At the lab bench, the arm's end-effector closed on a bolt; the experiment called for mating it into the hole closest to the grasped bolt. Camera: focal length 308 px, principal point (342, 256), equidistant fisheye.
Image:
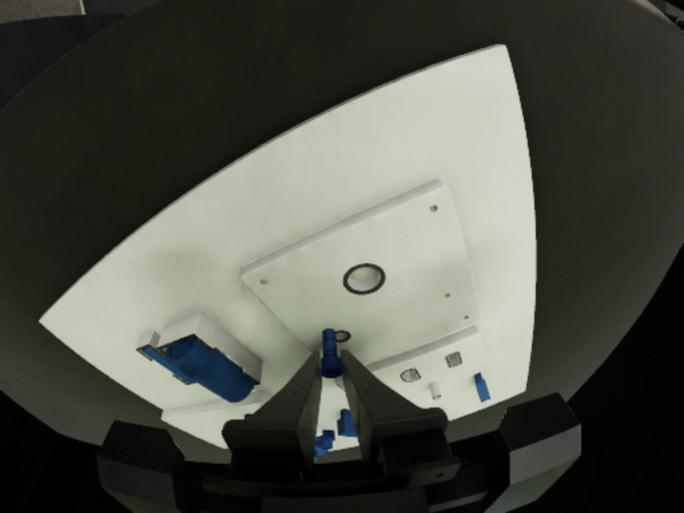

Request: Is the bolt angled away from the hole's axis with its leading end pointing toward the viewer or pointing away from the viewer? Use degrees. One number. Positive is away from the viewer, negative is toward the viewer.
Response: 1

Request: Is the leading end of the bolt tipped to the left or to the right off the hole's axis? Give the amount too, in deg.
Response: 0°

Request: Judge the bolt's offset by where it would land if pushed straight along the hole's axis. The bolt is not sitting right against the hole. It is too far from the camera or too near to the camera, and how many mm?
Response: Too near to the camera, by 6 mm.
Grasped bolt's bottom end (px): (329, 332)
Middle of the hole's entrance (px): (340, 336)
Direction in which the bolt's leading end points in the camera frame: [-0.08, -0.61, 0.79]
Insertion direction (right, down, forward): [-0.08, -0.63, 0.78]
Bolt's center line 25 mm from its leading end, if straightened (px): (331, 367)
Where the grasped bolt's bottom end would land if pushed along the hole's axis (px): (329, 331)
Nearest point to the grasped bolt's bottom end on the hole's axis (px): (340, 337)
